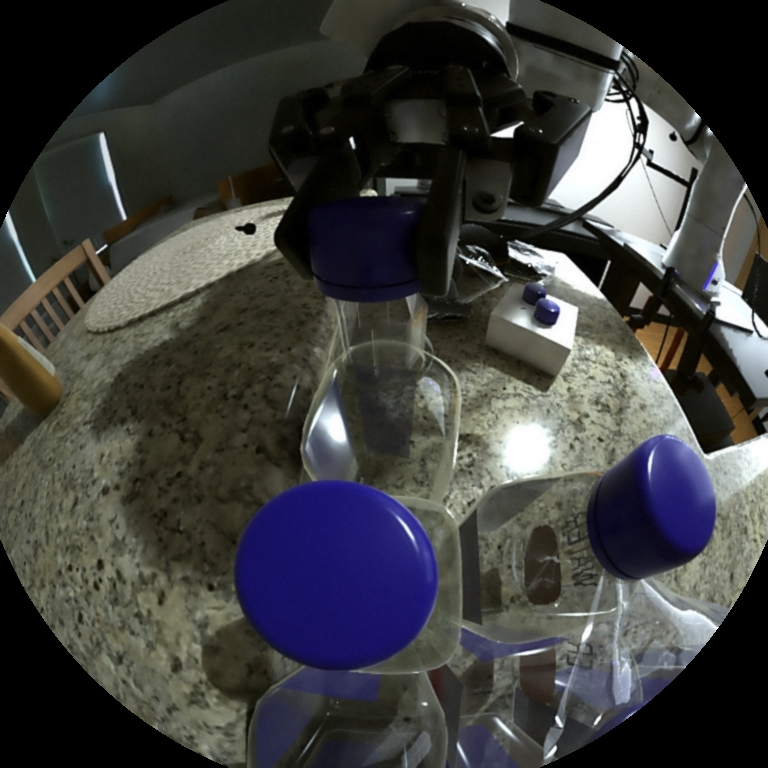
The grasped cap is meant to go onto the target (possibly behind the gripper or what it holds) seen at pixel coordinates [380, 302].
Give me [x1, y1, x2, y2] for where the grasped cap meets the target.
[260, 210, 450, 400]
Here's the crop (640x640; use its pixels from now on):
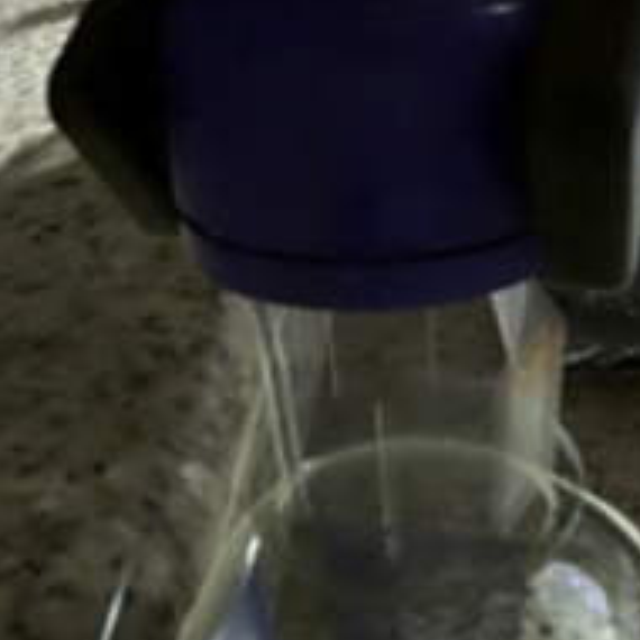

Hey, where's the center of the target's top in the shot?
(406, 310)

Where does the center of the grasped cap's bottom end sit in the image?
(378, 219)

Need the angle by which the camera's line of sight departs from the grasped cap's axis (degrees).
66°

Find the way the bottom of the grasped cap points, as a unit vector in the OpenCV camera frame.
[0.02, 0.70, 0.71]

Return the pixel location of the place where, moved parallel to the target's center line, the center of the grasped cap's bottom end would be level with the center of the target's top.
(383, 295)

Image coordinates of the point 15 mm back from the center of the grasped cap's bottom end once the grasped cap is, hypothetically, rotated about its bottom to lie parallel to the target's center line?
(368, 40)

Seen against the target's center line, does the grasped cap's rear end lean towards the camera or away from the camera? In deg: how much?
away, 3°

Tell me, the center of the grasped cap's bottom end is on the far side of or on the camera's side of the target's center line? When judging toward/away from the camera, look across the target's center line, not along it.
far side

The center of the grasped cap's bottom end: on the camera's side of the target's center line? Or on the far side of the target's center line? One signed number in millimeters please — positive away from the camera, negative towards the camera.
3

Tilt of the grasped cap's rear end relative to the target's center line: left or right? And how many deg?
right, 1°
